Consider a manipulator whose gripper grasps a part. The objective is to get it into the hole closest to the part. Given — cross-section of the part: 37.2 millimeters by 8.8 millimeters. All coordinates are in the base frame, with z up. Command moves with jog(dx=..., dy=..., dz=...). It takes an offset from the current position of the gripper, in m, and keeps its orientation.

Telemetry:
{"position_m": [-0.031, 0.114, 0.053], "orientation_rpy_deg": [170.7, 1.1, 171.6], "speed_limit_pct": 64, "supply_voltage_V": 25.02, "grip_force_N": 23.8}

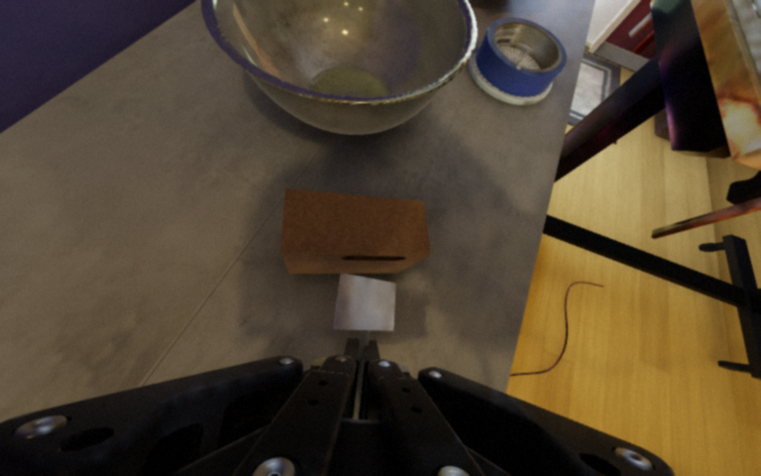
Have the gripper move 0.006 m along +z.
jog(dx=0.000, dy=0.000, dz=0.006)
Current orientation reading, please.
[170.7, 1.1, 171.6]
